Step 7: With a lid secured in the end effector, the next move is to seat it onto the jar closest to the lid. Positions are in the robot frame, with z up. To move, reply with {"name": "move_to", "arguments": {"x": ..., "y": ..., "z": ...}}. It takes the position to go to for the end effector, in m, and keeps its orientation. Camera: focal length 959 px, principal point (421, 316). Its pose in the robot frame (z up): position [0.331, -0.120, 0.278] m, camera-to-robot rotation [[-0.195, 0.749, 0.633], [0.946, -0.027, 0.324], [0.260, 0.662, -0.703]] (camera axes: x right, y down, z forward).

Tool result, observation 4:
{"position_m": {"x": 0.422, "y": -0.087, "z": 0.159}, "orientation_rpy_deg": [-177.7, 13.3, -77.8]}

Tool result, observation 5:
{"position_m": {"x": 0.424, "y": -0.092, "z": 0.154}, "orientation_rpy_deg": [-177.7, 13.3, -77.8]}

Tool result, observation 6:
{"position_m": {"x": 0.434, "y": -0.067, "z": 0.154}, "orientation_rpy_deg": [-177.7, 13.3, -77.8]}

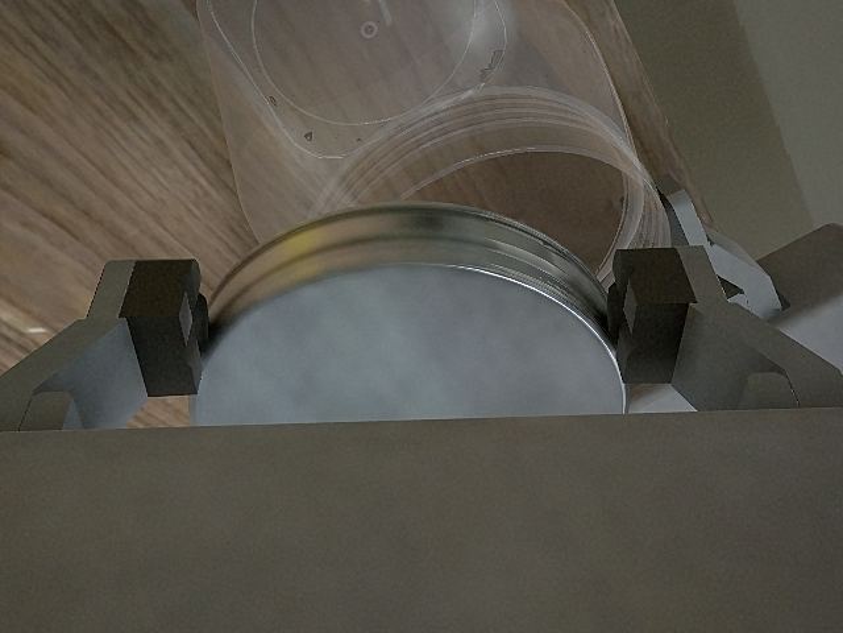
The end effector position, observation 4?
{"x": 0.422, "y": -0.087, "z": 0.159}
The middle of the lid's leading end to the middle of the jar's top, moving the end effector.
{"name": "move_to", "arguments": {"x": 0.426, "y": -0.045, "z": 0.143}}
